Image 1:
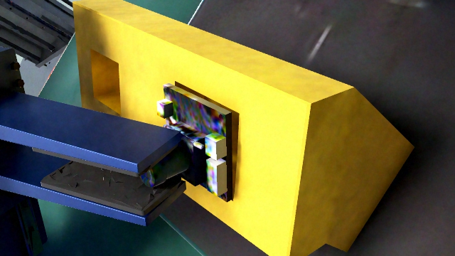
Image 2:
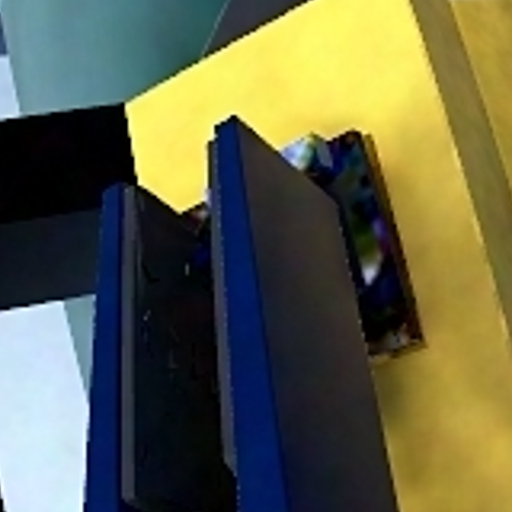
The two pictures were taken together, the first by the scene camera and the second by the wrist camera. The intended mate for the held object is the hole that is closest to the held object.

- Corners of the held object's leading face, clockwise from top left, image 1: [169, 82], [231, 112], [232, 199], [175, 162]
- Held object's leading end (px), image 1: [200, 140]
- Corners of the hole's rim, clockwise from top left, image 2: [201, 208], [371, 130], [428, 347], [241, 407]
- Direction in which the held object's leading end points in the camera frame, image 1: [0.74, -0.32, 0.59]

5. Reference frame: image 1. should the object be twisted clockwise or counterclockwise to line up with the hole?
clockwise

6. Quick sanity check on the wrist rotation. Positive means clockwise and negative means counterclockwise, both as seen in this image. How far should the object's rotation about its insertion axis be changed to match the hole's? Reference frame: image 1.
2°

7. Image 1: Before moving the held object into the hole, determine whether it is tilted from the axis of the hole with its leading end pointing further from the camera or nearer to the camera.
Nearer

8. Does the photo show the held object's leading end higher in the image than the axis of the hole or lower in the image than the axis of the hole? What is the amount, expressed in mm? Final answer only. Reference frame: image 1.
Higher, 0.5 mm
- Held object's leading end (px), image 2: [297, 273]
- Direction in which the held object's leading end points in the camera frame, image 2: [0.55, 0.17, 0.82]
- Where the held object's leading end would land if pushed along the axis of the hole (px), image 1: [203, 138]
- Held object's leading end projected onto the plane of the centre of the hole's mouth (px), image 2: [303, 274]

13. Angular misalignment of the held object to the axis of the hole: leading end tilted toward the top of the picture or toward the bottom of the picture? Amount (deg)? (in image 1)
Up, 2 deg

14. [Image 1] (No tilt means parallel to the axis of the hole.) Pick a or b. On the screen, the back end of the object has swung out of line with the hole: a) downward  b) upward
a
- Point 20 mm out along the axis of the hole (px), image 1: [162, 155]
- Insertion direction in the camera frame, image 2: [0.60, 0.16, 0.79]
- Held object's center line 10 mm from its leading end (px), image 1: [180, 148]

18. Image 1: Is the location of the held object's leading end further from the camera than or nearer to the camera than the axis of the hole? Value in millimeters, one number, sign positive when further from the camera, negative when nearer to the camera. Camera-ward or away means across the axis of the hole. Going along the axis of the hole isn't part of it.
-0.2
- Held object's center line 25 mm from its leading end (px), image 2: [215, 255]
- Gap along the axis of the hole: 1.7 mm
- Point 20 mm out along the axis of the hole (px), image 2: [237, 259]
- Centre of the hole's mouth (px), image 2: [305, 272]
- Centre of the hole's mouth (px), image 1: [203, 140]
